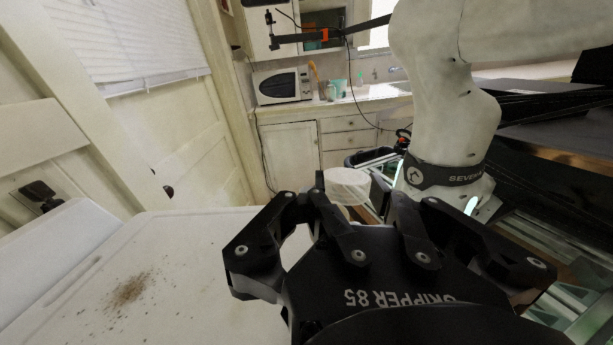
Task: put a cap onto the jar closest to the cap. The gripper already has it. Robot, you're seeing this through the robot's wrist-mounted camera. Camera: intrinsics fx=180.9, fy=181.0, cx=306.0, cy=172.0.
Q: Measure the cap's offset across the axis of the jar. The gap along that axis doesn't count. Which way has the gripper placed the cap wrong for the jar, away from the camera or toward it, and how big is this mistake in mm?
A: Away from the camera, 5.5 mm.

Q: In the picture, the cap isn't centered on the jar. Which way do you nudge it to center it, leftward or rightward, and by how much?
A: Leftward, 15.4 mm

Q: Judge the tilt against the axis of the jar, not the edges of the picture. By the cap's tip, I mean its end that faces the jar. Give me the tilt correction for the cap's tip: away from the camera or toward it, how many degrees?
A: Away from the camera, 11°

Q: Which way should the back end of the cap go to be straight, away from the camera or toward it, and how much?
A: Toward the camera, 11 degrees.

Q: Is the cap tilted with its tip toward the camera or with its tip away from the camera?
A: It's tilted 11° with its tip toward the camera.

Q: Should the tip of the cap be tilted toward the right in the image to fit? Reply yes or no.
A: yes

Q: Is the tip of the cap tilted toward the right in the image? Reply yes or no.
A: no

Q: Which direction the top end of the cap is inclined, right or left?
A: It is inclined to the right.
